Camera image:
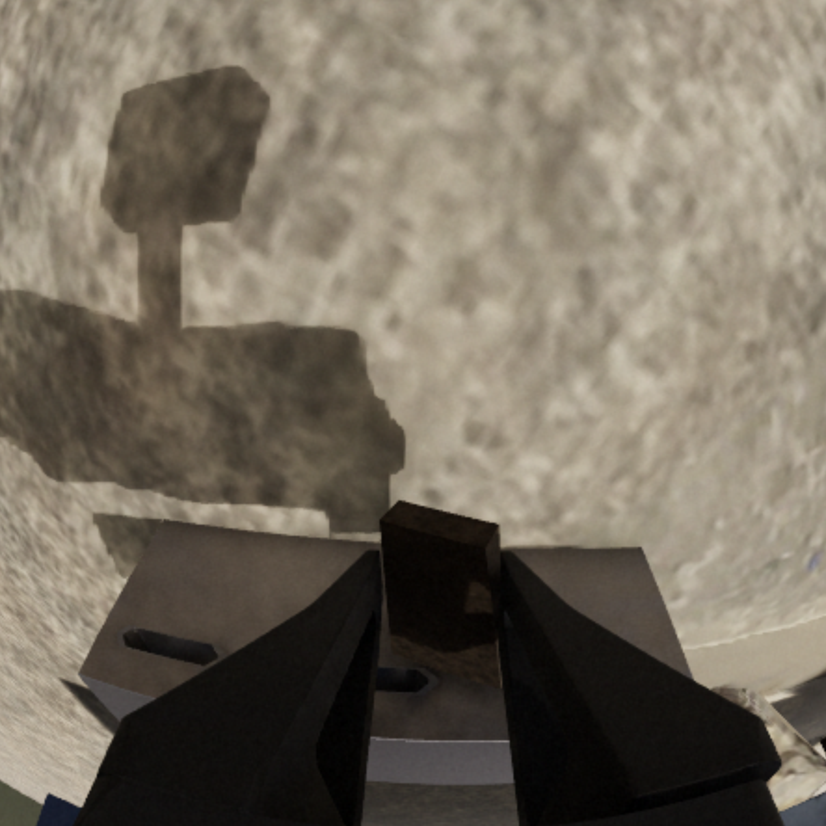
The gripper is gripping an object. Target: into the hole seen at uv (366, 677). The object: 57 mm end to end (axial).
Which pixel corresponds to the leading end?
[445, 671]

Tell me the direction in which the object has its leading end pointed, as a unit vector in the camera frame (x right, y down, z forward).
[0.00, 0.90, 0.44]

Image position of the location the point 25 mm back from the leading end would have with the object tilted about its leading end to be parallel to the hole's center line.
[451, 622]

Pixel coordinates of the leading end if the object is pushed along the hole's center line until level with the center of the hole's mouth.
[444, 679]

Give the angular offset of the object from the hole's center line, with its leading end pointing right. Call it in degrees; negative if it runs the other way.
+3.9

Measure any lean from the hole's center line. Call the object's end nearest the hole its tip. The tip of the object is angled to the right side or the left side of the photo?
It is angled to the right side.

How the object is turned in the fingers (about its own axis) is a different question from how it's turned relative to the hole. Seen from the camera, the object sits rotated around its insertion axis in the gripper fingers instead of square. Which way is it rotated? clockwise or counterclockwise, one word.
clockwise

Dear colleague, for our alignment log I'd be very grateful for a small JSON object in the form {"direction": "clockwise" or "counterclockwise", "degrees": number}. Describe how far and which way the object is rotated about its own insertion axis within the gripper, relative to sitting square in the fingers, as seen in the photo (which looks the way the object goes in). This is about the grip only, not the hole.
{"direction": "clockwise", "degrees": 23.9}

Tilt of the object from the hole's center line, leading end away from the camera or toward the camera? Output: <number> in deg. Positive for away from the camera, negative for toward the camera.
-3.8
